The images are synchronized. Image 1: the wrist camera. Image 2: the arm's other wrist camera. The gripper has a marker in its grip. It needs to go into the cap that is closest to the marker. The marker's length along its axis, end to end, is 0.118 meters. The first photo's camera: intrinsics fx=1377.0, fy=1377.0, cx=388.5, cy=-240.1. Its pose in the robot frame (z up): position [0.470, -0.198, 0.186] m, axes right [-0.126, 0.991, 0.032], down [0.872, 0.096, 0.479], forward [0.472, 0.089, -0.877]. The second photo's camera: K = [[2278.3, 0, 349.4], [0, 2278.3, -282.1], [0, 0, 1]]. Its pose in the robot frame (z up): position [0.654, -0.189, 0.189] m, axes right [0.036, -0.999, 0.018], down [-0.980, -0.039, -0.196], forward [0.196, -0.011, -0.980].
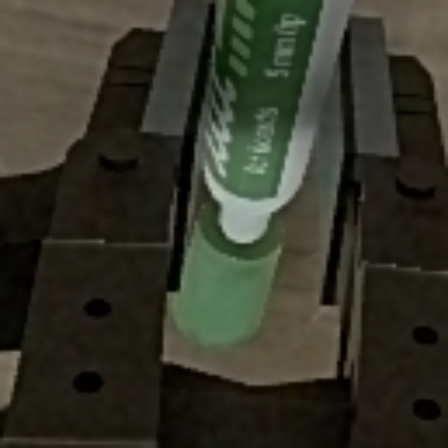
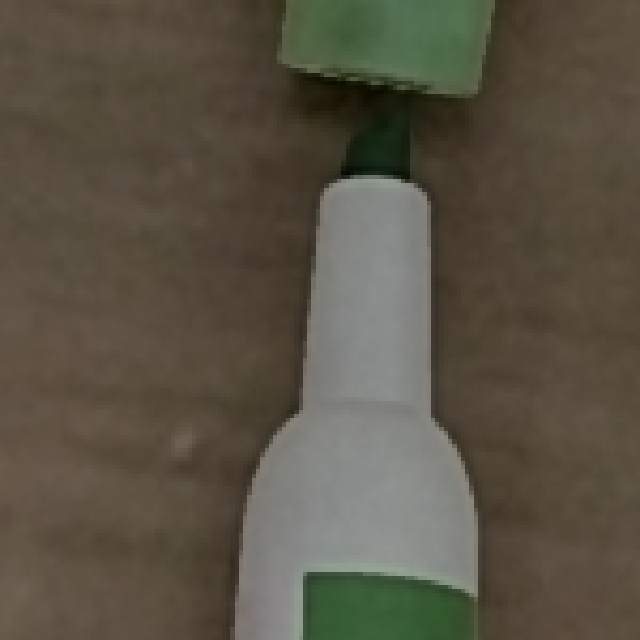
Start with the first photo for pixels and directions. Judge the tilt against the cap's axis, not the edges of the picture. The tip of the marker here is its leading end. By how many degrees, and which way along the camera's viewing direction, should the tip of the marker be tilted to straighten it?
21° toward the camera
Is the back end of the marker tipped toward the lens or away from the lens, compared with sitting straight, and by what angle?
Toward the lens, 21°
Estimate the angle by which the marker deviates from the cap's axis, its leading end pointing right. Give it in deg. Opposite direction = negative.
3
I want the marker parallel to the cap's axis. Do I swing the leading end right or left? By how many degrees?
3° left
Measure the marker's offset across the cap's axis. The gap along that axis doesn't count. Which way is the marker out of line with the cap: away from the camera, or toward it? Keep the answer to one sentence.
It is out of line toward the camera.
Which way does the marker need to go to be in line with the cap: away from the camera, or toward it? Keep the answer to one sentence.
It needs to go away from the camera.
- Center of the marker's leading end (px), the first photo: (236, 238)
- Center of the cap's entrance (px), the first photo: (241, 224)
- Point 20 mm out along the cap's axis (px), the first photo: (266, 143)
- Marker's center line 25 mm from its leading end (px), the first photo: (246, 178)
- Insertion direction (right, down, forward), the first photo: [-0.26, 0.85, 0.46]
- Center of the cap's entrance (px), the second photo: (377, 79)
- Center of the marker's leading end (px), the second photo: (389, 108)
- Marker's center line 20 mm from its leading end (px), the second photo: (378, 373)
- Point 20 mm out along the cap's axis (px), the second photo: (334, 340)
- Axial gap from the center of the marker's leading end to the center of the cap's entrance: 0.002 m
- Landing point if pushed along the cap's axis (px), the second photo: (394, 78)
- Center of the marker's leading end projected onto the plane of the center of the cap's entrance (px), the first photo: (233, 247)
